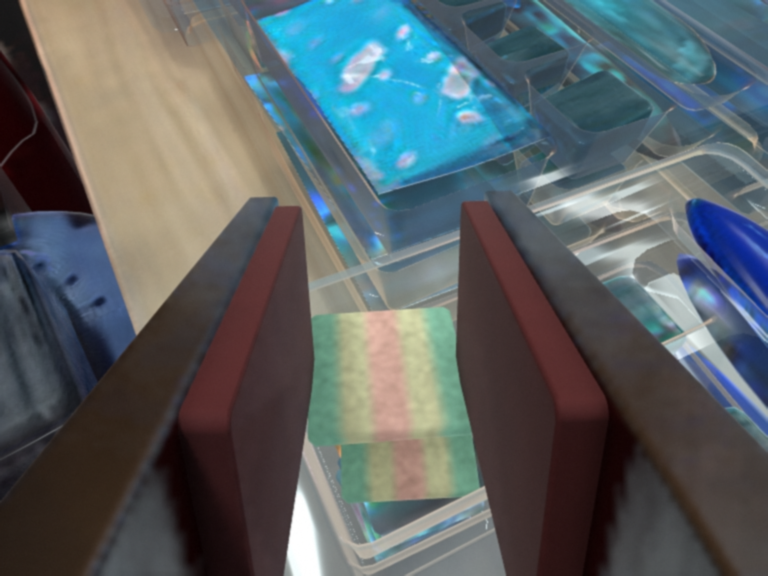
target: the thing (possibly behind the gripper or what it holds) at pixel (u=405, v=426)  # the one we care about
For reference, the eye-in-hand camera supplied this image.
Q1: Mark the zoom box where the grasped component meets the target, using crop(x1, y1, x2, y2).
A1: crop(190, 216, 550, 576)
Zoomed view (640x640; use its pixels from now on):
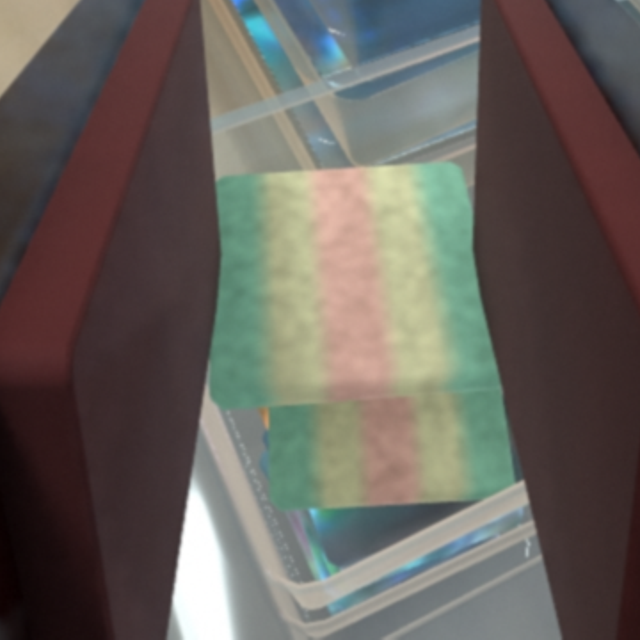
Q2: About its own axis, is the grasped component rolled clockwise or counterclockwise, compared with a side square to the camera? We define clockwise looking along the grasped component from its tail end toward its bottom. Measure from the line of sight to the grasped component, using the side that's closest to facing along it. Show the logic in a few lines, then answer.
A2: Across its bottom, its midline runs from (213, 295) to (481, 277)
Square to the camera, that would run from (214, 287) to (483, 285)
So it's rolled about 4° counterclockwise
So: counterclockwise
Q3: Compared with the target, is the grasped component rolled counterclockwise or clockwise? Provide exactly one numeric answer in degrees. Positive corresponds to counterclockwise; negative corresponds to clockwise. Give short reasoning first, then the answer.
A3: Across its bottom, its midline runs from (213, 295) to (481, 277)
Matched to the target, that would run from (213, 292) to (482, 280)
So it's rolled about 2° counterclockwise
So: +2
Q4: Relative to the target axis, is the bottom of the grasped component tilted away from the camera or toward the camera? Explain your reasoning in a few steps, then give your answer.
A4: Bottom at (348, 286)
10 mm back along its center line: (347, 193)
If it were straight, that would be at (347, 218)
The difference has a component of 27.3 px away from the camera
At about 12.13 px/mm, that's 27.3 / 12.13 = 2.3 mm
Its tail end leans asin(2.3 / 10) = 13° that way, so its bottom points toward the camera
So: toward
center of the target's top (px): (383, 374)
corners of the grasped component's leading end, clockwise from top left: (214, 197), (458, 181), (509, 393), (211, 415)
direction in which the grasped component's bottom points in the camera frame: [0.01, 0.76, 0.65]
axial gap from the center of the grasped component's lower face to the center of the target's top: 16.1 mm
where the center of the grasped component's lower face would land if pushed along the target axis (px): (349, 371)
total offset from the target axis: 3.1 mm
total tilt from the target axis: 13°
